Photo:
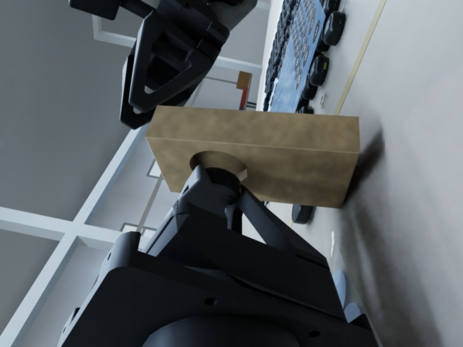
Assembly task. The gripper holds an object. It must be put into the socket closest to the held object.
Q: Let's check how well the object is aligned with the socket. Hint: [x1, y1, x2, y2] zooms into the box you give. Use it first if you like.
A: [170, 120, 280, 230]
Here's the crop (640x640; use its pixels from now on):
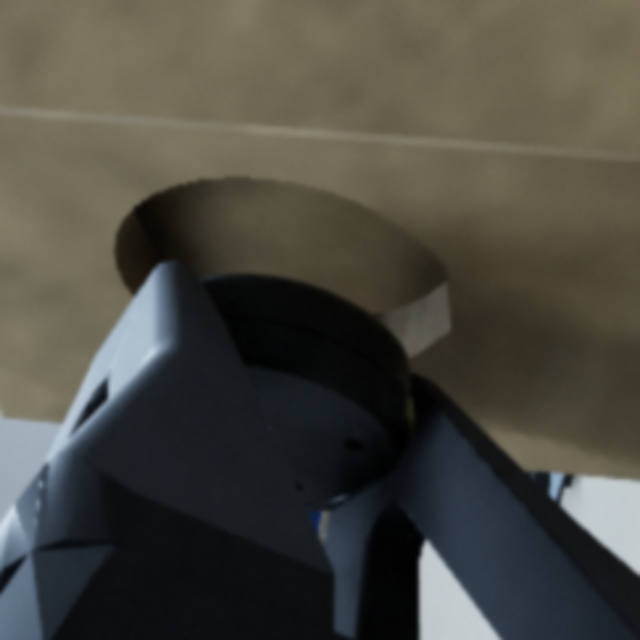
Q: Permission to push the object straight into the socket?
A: Yes. It's lined up and straight, so slide it straight in.
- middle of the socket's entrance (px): (284, 282)
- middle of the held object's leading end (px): (277, 333)
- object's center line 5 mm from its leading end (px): (267, 375)
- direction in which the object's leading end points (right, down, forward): [0.16, -0.83, 0.54]
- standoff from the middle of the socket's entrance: 6.3 mm
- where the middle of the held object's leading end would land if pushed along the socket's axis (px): (288, 282)
